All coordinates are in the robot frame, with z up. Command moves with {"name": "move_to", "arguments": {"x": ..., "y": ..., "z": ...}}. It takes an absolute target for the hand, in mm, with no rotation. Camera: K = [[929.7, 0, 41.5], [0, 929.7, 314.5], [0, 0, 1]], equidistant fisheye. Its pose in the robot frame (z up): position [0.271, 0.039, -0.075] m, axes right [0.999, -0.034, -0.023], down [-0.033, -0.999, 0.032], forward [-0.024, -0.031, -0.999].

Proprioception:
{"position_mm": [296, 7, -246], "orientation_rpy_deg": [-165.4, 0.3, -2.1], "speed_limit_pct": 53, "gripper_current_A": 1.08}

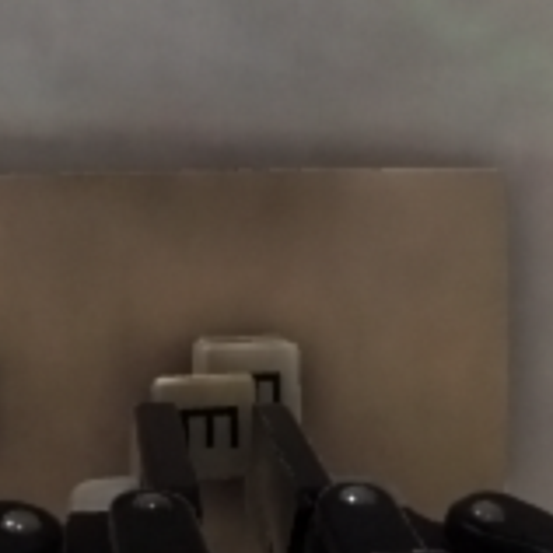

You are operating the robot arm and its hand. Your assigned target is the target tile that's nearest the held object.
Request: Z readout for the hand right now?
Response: -246
